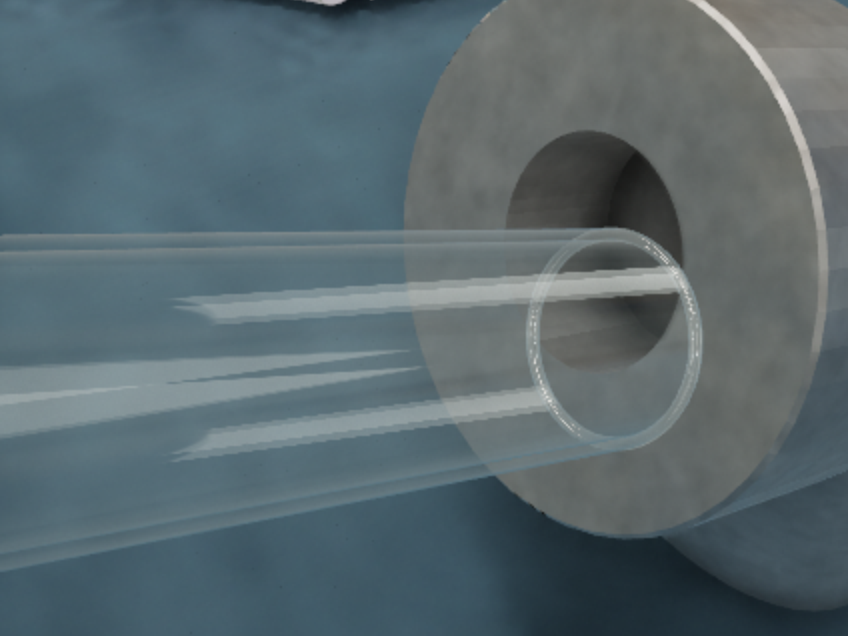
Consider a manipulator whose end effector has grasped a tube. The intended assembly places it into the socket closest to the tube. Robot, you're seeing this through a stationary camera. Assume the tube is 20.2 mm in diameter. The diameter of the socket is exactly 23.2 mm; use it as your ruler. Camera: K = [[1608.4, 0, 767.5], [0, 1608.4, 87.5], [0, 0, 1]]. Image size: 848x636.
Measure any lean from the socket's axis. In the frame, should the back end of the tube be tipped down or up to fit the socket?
down

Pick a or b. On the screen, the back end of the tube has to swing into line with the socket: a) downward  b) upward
a

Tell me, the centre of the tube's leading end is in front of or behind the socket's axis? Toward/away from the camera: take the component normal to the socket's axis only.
In front

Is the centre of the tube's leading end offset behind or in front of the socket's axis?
In front

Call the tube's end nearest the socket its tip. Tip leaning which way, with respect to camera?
Away from the camera.

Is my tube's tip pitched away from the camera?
Yes.

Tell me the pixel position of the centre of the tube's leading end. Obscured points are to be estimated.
[615, 337]

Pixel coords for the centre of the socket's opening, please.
[589, 251]

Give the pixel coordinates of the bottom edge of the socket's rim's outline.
[607, 373]

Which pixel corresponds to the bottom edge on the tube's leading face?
[627, 449]

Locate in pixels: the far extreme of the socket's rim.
[505, 267]

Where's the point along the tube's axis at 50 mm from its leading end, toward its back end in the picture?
[140, 386]

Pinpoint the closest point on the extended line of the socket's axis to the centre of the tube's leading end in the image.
[563, 255]

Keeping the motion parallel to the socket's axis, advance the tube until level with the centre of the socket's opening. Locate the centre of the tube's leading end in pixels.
[641, 332]
